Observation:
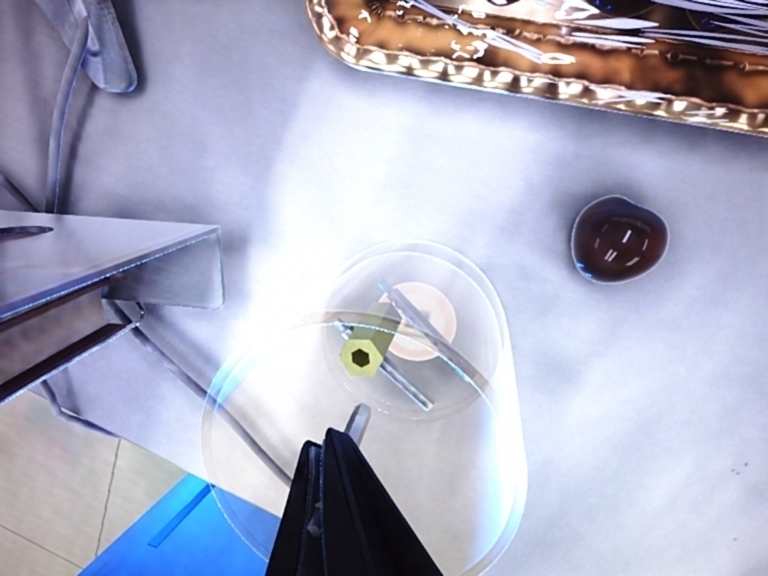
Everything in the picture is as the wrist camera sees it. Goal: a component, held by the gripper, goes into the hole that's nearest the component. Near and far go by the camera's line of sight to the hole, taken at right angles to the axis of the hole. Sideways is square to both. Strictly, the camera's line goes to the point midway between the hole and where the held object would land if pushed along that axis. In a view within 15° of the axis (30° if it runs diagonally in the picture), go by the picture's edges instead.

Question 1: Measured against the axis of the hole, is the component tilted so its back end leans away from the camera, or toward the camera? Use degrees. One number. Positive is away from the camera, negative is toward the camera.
0.6
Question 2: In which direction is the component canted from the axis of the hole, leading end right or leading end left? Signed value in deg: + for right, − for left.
-1.2
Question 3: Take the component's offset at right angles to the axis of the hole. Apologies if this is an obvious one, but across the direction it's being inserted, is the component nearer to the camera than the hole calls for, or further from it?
further
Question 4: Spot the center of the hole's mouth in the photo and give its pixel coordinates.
(360, 358)
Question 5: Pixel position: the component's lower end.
(363, 410)
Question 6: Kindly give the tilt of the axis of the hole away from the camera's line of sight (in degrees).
29.5 degrees
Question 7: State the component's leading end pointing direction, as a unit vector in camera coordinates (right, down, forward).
[0.19, -0.32, 0.93]
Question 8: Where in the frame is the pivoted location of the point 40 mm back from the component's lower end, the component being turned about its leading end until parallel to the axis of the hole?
(321, 503)
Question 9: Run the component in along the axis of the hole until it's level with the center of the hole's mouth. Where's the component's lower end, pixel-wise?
(371, 392)
